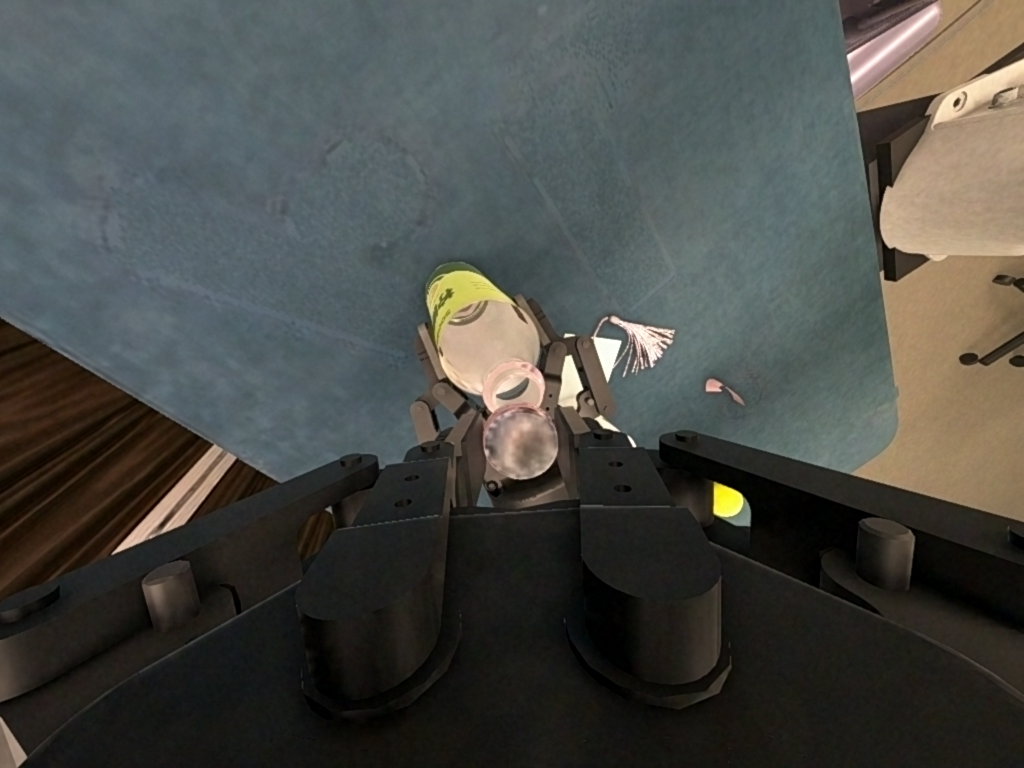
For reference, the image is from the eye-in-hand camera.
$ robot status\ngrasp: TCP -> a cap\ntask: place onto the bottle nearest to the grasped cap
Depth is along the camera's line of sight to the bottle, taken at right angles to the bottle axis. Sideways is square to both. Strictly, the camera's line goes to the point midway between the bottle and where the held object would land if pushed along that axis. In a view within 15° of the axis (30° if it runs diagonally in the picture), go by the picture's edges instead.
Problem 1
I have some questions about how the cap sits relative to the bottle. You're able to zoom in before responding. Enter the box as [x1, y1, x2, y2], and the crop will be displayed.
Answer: [440, 360, 590, 510]
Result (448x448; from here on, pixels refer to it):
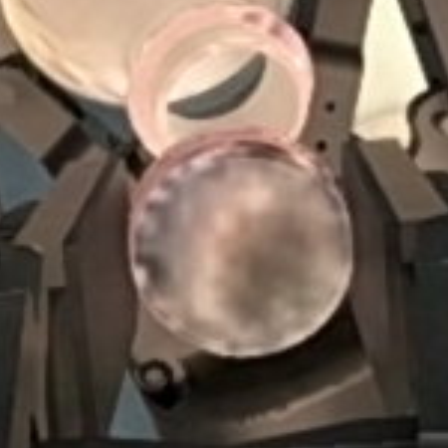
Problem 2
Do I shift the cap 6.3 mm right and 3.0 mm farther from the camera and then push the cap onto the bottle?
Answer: No. Tilt the cap's tail end 6 degrees right and 20 degrees farther from the camera, pivoting on its leading end. Then make that move, and guide it straight on.
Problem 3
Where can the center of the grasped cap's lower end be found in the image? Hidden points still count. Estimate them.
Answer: x=237, y=230
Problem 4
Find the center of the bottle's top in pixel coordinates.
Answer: x=233, y=111
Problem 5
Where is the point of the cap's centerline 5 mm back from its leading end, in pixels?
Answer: x=237, y=243
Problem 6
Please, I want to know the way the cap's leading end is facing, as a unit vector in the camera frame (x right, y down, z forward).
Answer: [0.02, -0.17, 0.98]
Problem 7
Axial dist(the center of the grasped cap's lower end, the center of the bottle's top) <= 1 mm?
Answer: No
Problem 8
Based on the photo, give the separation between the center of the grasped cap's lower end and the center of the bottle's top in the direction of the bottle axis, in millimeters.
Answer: 33.1
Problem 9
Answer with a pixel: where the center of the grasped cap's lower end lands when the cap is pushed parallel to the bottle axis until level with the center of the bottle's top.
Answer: x=190, y=112
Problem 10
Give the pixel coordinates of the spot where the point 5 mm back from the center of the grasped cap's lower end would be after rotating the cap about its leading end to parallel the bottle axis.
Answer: x=247, y=252
